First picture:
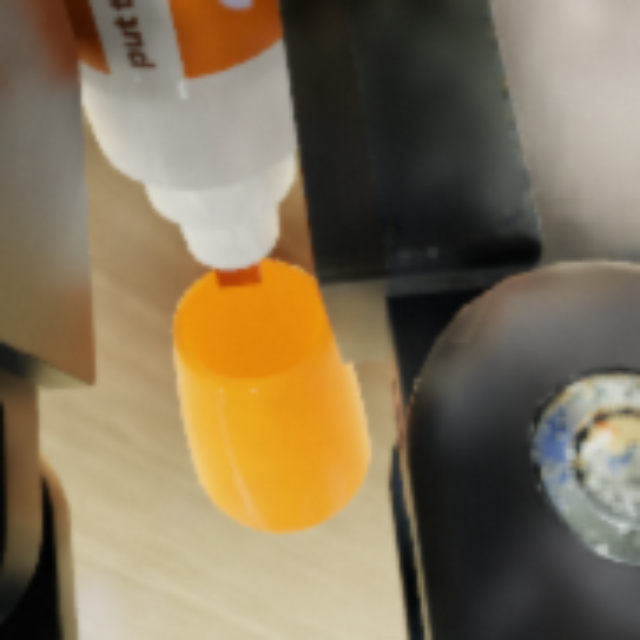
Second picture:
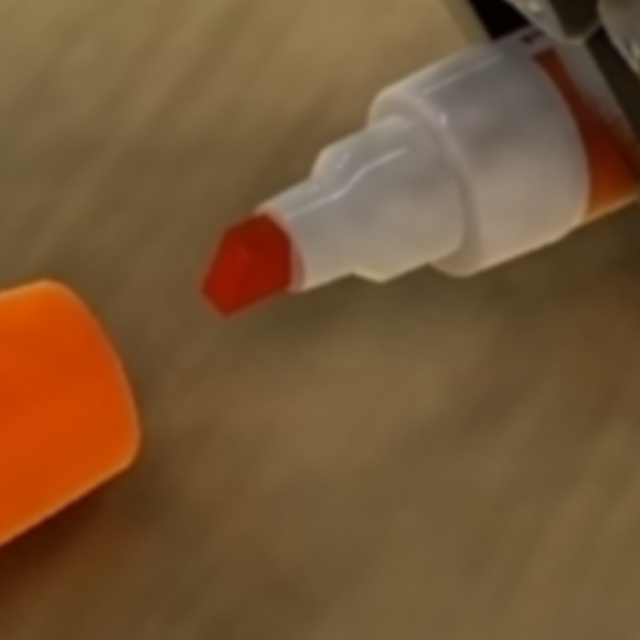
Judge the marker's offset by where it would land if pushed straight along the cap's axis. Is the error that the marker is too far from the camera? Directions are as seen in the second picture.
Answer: No
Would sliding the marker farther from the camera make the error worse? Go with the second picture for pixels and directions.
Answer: No
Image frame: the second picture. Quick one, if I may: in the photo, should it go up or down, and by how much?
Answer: Down, 1.9 mm
